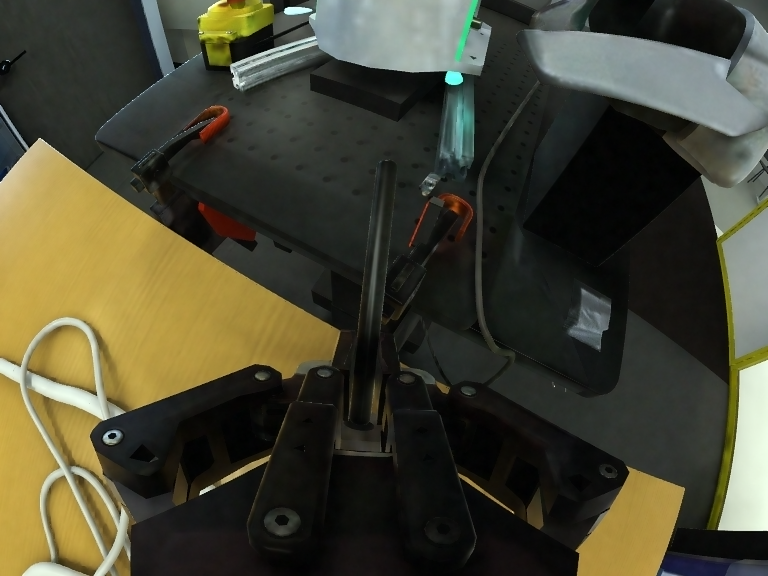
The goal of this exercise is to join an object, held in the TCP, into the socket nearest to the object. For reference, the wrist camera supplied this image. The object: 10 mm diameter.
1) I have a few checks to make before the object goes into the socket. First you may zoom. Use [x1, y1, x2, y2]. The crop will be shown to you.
[310, 350, 420, 460]
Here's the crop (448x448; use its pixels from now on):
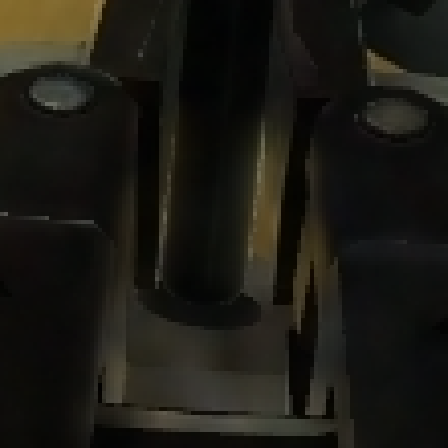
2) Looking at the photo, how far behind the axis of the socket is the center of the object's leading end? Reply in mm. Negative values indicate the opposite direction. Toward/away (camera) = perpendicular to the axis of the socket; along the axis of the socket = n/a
+0.7
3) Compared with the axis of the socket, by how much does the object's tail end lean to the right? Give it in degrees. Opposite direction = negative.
-3
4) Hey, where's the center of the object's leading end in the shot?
(201, 297)
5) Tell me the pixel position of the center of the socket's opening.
(199, 303)
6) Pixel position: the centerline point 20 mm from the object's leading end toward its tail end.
(218, 132)
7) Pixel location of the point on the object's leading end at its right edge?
(241, 302)
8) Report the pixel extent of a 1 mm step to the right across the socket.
8.8
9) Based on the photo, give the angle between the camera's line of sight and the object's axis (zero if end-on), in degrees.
69
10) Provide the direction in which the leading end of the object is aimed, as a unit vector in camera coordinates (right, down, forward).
[-0.11, 0.99, -0.04]
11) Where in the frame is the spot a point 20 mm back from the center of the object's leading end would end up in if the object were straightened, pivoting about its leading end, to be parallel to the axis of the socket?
(228, 134)
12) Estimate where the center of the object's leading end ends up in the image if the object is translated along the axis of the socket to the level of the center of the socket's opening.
(201, 301)
